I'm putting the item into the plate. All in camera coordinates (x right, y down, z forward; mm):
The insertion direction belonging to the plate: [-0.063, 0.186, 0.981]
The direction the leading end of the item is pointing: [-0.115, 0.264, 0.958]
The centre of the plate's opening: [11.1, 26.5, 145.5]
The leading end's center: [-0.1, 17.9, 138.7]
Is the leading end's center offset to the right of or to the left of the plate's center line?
left

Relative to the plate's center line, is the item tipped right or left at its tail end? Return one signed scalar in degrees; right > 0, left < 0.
3

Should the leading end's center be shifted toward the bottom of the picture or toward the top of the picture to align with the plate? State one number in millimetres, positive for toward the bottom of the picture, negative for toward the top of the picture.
7.2

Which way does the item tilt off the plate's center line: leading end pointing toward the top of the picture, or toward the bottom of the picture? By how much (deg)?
5° down
